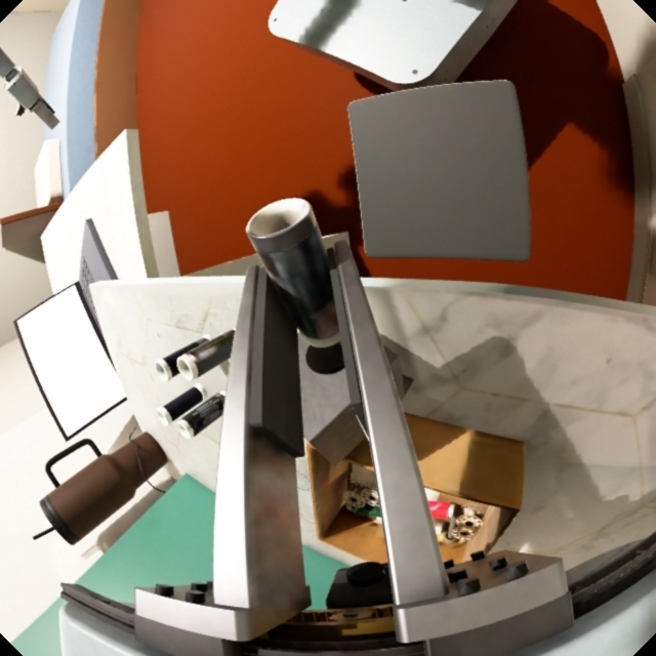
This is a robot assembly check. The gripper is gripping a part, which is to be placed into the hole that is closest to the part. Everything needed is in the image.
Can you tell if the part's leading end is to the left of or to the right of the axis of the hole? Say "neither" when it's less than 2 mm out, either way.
Right
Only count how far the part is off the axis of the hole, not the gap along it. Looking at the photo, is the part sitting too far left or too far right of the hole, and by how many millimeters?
Too far right, 2.8 mm
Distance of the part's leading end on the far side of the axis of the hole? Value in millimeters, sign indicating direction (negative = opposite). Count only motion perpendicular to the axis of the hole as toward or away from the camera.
-5.1
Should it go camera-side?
No.
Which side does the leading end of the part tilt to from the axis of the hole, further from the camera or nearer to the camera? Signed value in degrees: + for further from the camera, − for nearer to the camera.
2
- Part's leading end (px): (325, 327)
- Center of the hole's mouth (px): (329, 352)
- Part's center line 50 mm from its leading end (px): (279, 220)
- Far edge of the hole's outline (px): (322, 335)
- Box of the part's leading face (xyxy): [302, 308, 349, 348]
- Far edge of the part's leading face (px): (318, 310)
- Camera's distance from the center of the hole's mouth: 14.1 cm
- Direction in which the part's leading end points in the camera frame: [0.25, 0.59, 0.77]
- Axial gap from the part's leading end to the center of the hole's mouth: 22.7 mm
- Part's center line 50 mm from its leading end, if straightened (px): (279, 218)
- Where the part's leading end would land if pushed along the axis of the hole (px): (339, 358)
